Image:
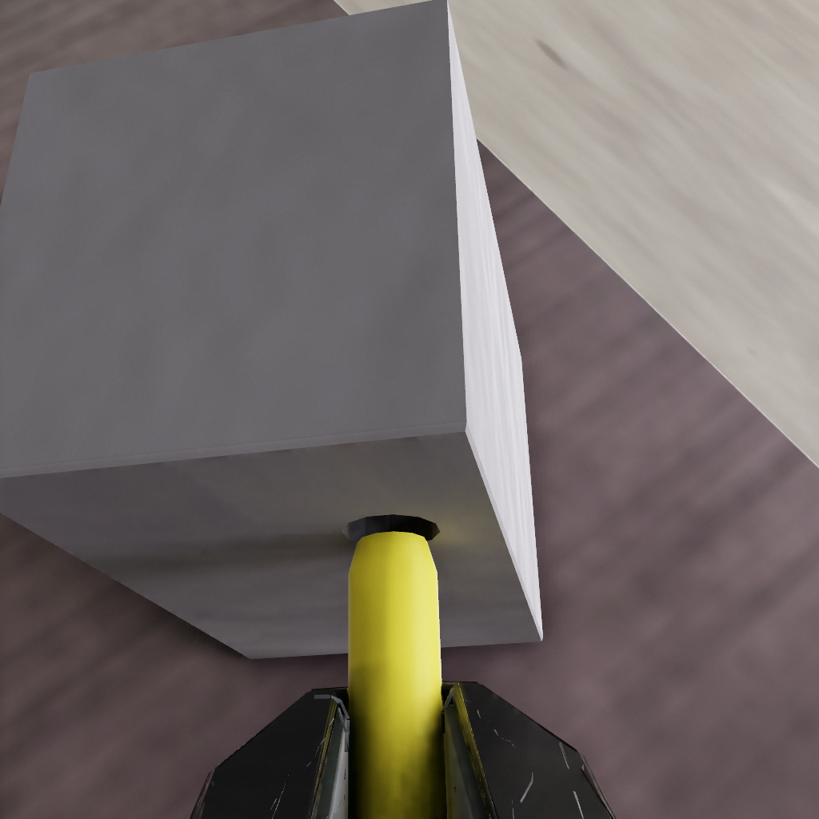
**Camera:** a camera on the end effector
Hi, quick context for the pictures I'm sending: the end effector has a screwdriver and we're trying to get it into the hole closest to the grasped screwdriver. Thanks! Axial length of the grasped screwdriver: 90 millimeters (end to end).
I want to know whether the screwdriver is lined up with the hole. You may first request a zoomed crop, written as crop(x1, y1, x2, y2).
crop(160, 329, 650, 819)
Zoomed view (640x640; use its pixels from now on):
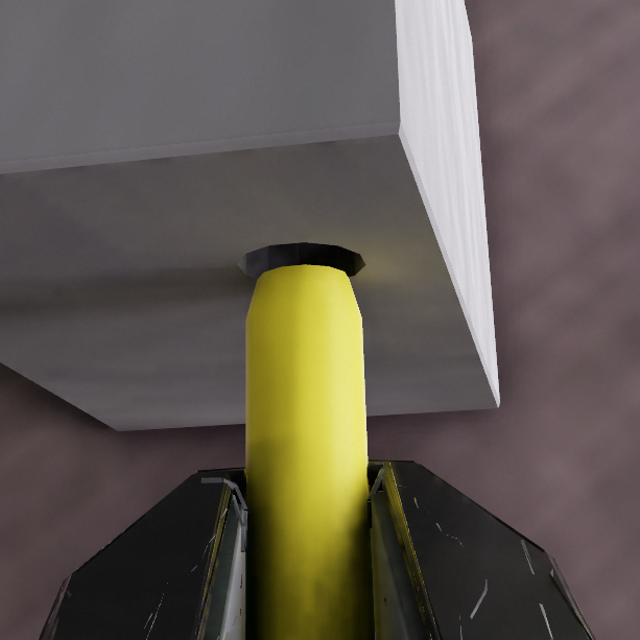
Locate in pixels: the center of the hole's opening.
[301, 264]
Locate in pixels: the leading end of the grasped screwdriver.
[303, 279]
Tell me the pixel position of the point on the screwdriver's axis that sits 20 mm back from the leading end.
[309, 569]
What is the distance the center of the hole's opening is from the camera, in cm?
9.0 cm
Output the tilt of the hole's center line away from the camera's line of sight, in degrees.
71°
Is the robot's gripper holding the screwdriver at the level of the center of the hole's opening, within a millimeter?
yes
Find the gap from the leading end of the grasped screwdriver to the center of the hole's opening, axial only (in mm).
0.5 mm
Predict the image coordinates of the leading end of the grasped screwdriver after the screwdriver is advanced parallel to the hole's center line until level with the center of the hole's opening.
[303, 272]
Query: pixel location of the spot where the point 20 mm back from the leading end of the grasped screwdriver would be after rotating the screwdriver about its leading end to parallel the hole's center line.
[305, 569]
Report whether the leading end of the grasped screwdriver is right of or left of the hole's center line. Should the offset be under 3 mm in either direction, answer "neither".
neither
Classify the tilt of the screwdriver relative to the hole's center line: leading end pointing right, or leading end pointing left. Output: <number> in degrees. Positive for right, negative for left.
-1
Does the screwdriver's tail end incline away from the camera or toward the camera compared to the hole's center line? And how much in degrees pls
away, 1°
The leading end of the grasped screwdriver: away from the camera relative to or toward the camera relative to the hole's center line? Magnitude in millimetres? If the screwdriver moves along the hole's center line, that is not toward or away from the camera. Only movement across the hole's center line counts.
away, 1.7 mm
